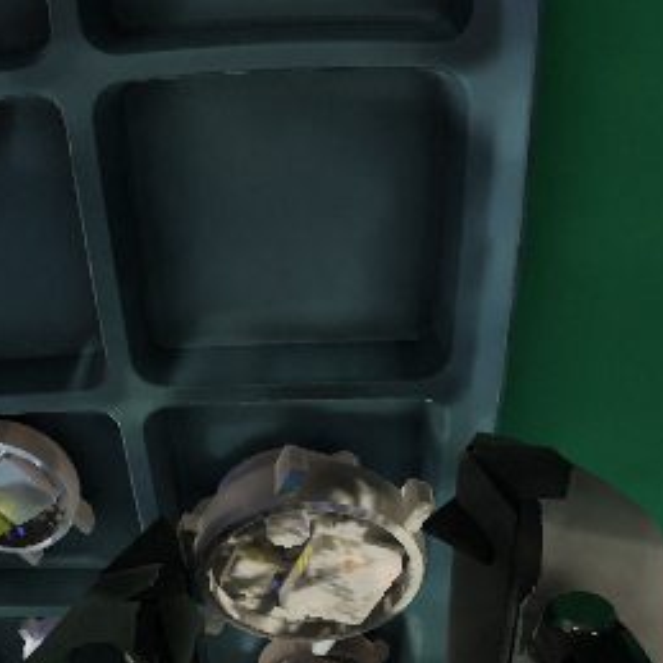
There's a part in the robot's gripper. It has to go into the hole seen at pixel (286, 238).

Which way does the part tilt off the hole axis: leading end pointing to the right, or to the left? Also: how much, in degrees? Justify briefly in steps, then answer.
Leading end at (308,534)
10 mm back along its center line: (310,581)
If it were straight, that would be at (309,578)
The difference has a component of 0.9 px to the right
At about 6.38 px/mm, that's 0.9 / 6.38 = 0.1 mm
Its tail end leans asin(0.1 / 10) = 1° that way, so its leading end points to the left
Final answer: Left, 1°

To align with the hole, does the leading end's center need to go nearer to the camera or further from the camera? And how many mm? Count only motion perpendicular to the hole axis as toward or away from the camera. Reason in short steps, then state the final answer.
Leading end at (308,534), hole at (286,238)
Gap along the axis ≈ 38.9 mm
Pushed straight in, it lands at (304,401)
Its miss has a component of 162.8 px further from the camera
Scale that way ≈ 4.57 px/mm
Offset = 162.8 / 4.57 = 35.6 mm
Final answer: Nearer, 35.6 mm

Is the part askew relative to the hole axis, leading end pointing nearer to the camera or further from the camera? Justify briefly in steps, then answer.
Leading end at (308,534)
10 mm back along its center line: (310,581)
If it were straight, that would be at (309,578)
The difference has a component of 3.5 px further from the camera
At about 4.33 px/mm, that's 3.5 / 4.33 = 0.8 mm
Its tail end leans asin(0.8 / 10) = 5° that way, so its leading end points nearer to the camera
Final answer: Nearer
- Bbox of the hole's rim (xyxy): [89, 71, 469, 387]
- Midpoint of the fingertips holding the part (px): (311,564)
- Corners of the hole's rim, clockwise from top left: (89,86), (469,71), (448,378), (136,387)
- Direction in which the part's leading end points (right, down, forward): [0.00, -0.72, 0.69]
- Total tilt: 5°
